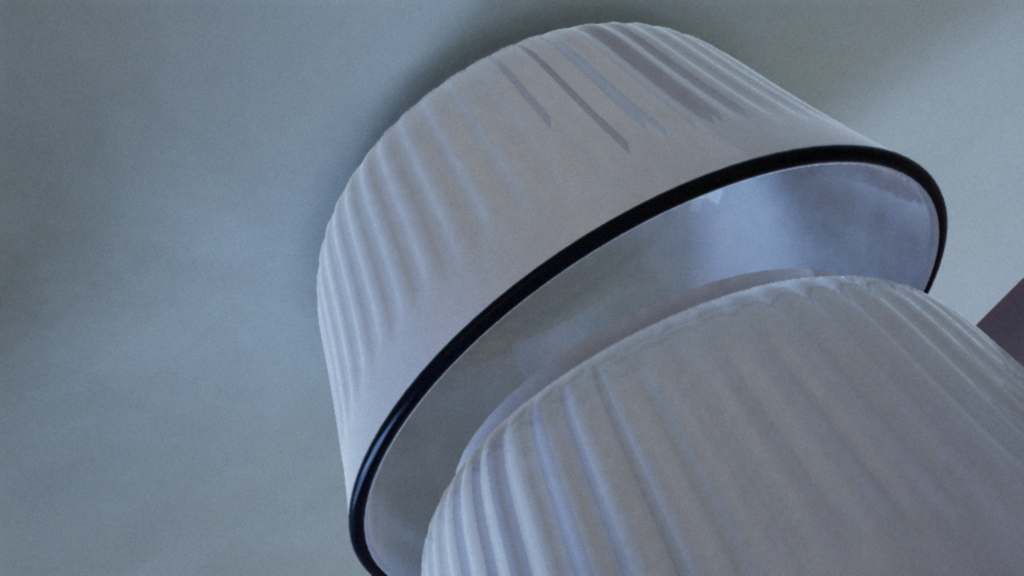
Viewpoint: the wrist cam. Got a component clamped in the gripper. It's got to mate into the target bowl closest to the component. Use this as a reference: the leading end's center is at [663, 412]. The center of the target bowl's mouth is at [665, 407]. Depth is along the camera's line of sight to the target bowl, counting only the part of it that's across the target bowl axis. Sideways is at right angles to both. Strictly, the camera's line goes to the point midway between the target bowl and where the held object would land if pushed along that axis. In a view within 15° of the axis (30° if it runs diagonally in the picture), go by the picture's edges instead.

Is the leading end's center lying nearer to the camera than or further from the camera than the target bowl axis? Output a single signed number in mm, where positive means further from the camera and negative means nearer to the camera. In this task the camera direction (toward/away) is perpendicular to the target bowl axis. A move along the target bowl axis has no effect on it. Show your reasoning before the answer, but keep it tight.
Leading end at [663, 412], target bowl at [665, 407]
Gap along the axis ≈ 5.2 mm
Pushed straight in, it lands at [647, 387]
Its miss has a component of 26.4 px nearer to the camera
Scale that way ≈ 2.51 px/mm
Offset = 26.4 / 2.51 = 10.5 mm
=> -10.5
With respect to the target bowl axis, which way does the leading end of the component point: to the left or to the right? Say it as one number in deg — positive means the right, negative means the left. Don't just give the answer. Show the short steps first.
Leading end at [663, 412]
20 mm back along its center line: [721, 522]
If it were straight, that would be at [732, 515]
The difference has a component of 12.7 px to the left
At about 6.67 px/mm, that's 12.7 / 6.67 = 1.9 mm
Its rear end leans asin(1.9 / 20) = 5° that way, so its leading end points to the right
=> +5
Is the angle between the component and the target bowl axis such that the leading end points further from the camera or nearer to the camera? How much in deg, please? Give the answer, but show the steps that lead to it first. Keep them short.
Leading end at [663, 412]
20 mm back along its center line: [721, 522]
If it were straight, that would be at [732, 515]
The difference has a component of 0.6 px further from the camera
At about 2.11 px/mm, that's 0.6 / 2.11 = 0.3 mm
Its rear end leans asin(0.3 / 20) = 1° that way, so its leading end points nearer to the camera
=> Nearer, 1°
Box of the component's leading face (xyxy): [451, 265, 867, 530]
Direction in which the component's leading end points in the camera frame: [-0.37, -0.77, 0.52]
